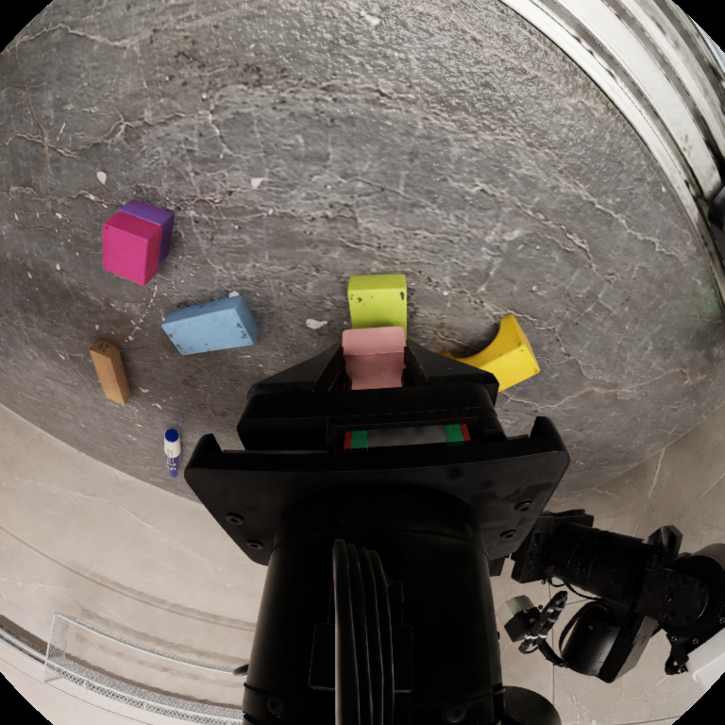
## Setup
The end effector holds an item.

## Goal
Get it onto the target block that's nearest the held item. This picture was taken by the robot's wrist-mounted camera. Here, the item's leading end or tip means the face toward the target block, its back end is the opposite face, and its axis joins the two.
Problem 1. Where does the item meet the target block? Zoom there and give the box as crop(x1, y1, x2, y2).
crop(300, 250, 520, 470)
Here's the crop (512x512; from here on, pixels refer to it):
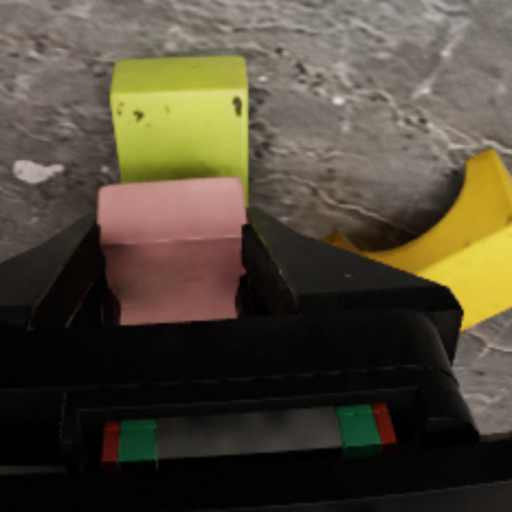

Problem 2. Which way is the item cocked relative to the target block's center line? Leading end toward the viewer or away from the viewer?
toward

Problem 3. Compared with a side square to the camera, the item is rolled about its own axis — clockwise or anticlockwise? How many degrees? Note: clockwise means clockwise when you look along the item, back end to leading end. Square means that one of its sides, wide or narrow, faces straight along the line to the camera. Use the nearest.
anticlockwise, 2°

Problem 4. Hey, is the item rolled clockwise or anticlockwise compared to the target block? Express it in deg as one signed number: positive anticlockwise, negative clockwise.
0

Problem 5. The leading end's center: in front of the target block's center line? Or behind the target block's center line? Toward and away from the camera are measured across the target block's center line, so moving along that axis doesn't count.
behind

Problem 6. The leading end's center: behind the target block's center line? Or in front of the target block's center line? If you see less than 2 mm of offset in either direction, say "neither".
behind
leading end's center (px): (177,255)
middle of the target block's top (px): (185,197)
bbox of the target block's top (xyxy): [107, 89, 248, 284]
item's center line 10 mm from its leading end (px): (179,292)
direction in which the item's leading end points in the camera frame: [-0.02, -0.86, 0.52]
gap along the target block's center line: 0.011 m
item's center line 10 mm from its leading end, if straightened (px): (176,287)
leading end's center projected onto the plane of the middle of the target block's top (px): (178,224)
